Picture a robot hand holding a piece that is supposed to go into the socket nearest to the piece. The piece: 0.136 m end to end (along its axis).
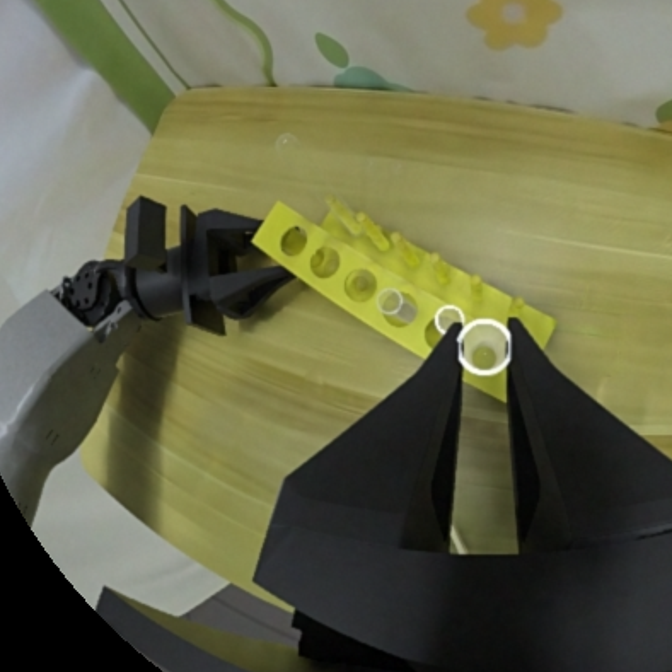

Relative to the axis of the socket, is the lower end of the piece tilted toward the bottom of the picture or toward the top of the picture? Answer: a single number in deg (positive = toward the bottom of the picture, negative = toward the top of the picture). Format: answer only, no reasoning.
0

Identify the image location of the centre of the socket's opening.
(487, 358)

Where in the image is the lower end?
(484, 358)

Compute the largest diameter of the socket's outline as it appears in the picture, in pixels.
37 px

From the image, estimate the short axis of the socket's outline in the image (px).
36 px

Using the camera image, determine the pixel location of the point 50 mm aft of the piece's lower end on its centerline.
(484, 356)

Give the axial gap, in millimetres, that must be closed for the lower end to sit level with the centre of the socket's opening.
Unclear when looking along the axis: about 0 to 13 mm. A side view would settle it.

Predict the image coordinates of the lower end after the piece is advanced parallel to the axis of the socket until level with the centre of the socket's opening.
(484, 358)
